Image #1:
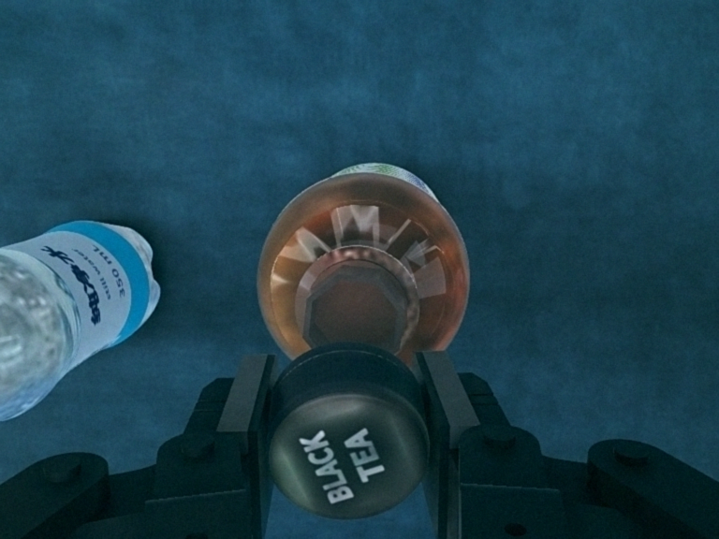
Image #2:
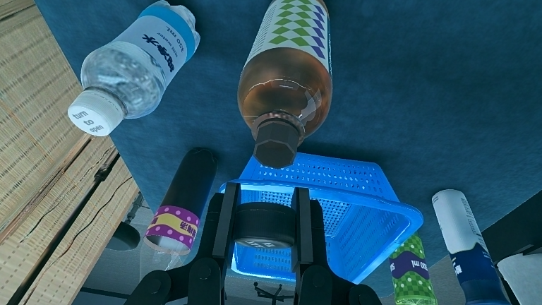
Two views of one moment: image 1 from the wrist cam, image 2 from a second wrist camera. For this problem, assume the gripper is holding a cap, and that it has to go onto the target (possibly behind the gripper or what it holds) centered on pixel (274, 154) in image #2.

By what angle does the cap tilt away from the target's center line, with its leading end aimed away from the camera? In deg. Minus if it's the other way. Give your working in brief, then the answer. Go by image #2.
Leading end at [265, 210]
10 mm back along its center line: [264, 231]
If it were straight, that would be at [262, 229]
The difference has a component of 2.2 px farther from the camera
At about 0.93 px/mm, that's 2.2 / 0.93 = 2.4 mm
Its tail end leans asin(2.4 / 10) = 14° that way, so its leading end points closer to the camera
Answer: -14

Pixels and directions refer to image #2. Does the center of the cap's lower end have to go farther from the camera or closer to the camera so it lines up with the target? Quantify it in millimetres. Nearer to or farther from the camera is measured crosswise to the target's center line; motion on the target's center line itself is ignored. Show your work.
Image #2: leading end at [265, 210], target at [274, 154]
Image #1: leading end at [346, 407], target at [353, 324]
Let g be the gap along the axis, d the offset away from image #2's camera, and s the offset to the right in image #2
s ≈ 0.6 mm
In image #2 it looks 28.4 mm out along the axis: 0.75 g + 0.66 d = 28.4
In image #1 it looks 16.1 mm out along the axis: 0.25 g + 0.95 d - 0.19 s = 16.1
Solving: g = 29.7 mm, d = 9.2 mm
Answer: 9.2 mm closer

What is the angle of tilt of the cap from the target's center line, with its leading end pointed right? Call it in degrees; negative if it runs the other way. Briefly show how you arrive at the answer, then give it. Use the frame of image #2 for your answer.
Leading end at [265, 210]
10 mm back along its center line: [264, 231]
If it were straight, that would be at [262, 229]
The difference has a component of 1.9 px right
At about 2.08 px/mm, that's 1.9 / 2.08 = 0.9 mm
Its tail end leans asin(0.9 / 10) = 5° that way, so its leading end points left
Answer: -5
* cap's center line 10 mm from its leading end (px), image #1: [347, 438]
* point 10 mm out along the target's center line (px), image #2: [271, 168]
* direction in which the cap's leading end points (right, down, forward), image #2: [0.07, -0.88, 0.47]
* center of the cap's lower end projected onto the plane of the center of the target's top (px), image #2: [273, 165]
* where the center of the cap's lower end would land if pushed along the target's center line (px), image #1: [354, 363]
